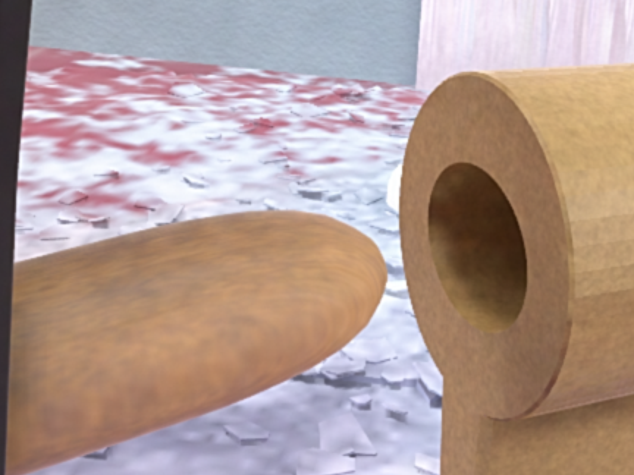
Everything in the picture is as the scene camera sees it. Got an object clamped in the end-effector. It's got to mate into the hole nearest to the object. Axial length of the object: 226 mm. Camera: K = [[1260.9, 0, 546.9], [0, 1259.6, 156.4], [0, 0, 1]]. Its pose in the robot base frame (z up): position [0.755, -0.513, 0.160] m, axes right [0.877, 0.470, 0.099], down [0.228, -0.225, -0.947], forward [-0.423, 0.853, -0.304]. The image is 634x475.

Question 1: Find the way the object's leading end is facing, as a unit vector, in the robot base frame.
[0.48, 0.86, 0.15]
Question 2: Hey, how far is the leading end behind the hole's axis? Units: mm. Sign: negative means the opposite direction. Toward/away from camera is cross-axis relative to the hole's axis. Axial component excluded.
-10
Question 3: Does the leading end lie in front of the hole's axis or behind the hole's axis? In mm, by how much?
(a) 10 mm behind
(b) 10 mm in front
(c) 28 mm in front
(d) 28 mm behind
b
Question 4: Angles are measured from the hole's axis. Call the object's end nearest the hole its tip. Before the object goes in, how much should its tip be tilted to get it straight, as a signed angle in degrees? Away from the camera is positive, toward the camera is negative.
+3°
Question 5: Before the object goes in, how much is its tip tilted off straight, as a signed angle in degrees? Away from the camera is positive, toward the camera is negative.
-3°
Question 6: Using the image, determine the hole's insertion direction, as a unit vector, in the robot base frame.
[0.50, 0.87, 0.00]
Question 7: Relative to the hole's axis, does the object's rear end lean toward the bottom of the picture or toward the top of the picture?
Down
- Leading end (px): (378, 260)
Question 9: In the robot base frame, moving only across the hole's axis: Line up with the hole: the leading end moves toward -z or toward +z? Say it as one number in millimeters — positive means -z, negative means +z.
4
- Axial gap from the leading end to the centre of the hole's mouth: 20 mm
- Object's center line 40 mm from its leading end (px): (83, 347)
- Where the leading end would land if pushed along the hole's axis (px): (505, 242)
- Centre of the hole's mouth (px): (474, 246)
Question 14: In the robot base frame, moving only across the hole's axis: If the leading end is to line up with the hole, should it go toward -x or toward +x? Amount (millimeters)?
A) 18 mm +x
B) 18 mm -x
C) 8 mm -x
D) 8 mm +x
C
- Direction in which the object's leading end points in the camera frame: [0.84, -0.23, 0.48]
